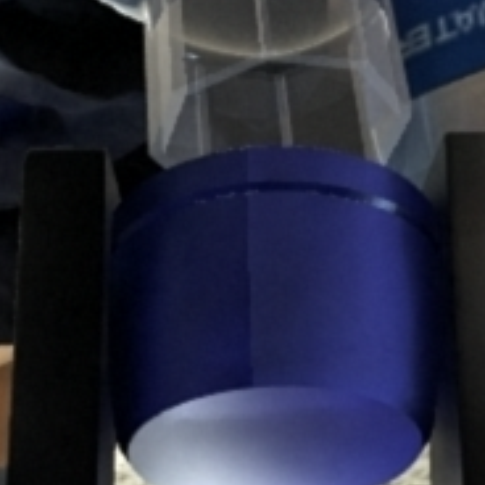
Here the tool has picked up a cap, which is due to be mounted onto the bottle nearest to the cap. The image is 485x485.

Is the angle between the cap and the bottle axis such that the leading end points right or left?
right
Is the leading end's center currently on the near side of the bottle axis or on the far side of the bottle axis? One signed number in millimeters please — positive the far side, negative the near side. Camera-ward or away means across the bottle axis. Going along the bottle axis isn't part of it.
+2.3
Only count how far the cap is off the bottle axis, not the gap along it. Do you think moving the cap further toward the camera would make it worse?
No
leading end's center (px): (274, 232)
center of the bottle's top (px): (281, 135)
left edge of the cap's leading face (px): (107, 242)
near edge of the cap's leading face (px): (261, 136)
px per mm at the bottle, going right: 10.1
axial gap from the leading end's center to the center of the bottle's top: 9.6 mm
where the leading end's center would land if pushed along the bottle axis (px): (264, 151)
